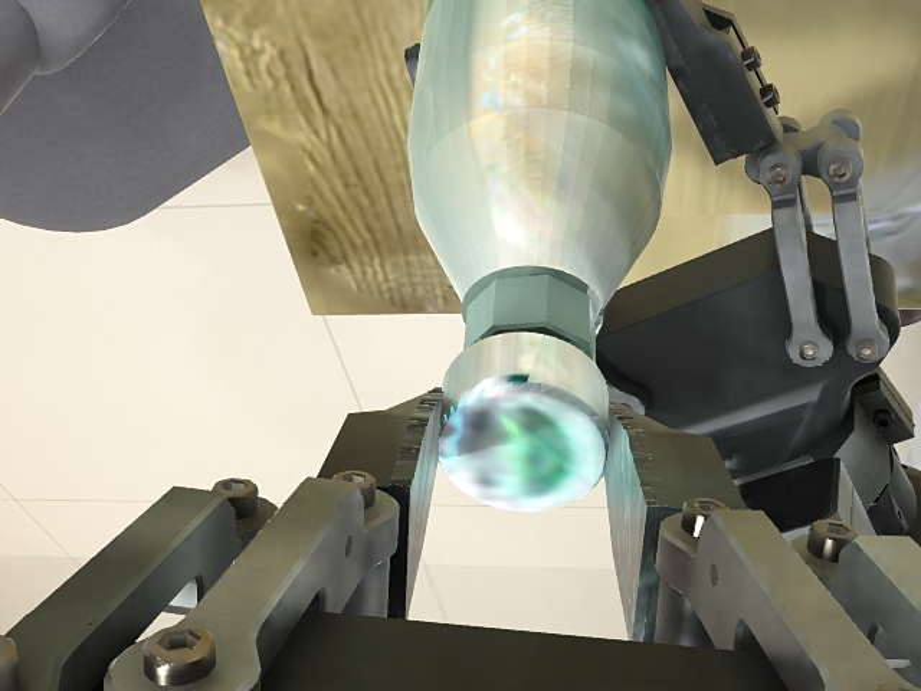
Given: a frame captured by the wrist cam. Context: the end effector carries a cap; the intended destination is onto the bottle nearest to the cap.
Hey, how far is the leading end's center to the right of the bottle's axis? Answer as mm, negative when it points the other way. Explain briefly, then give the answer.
Leading end at (524,397), bottle at (529,363)
Gap along the axis ≈ 9.2 mm
Pushed straight on, it lands at (526,357)
Its miss has a component of 3.5 px to the left
Scale that way ≈ 5.38 px/mm
Offset = 3.5 / 5.38 = 0.7 mm
=> -0.7

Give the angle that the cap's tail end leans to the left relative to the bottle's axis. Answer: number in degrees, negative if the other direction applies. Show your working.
Leading end at (524,397)
10 mm back along its center line: (522,435)
If it were straight, that would be at (521,443)
The difference has a component of 0.0 px to the right
At about 5.78 px/mm, that's 0.0 / 5.78 = 0.0 mm
Its tail end leans asin(0.0 / 10) = 0° that way
=> 0

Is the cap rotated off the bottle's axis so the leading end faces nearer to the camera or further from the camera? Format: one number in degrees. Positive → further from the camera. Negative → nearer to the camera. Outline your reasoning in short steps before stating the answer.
If it were straight, the cap would be seen about 54° from end-on
It's seen about 41° from end-on
Its tail end leans 54 - 41 = 13° nearer to the camera, so its leading end points further from the camera
=> 13

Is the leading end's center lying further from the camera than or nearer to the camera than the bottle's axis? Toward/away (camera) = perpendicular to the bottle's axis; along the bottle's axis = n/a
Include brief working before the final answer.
Leading end at (524,397), bottle at (529,363)
Gap along the axis ≈ 9.2 mm
Pushed straight on, it lands at (526,357)
Its miss has a component of 6.1 px nearer to the camera
Scale that way ≈ 3.28 px/mm
Offset = 6.1 / 3.28 = 1.9 mm
=> Nearer
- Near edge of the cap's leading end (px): (527,330)
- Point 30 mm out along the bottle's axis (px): (522,504)
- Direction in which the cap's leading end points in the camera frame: [0.08, -0.62, 0.78]
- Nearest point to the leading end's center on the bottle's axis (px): (527,403)
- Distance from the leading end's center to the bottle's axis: 2.0 mm
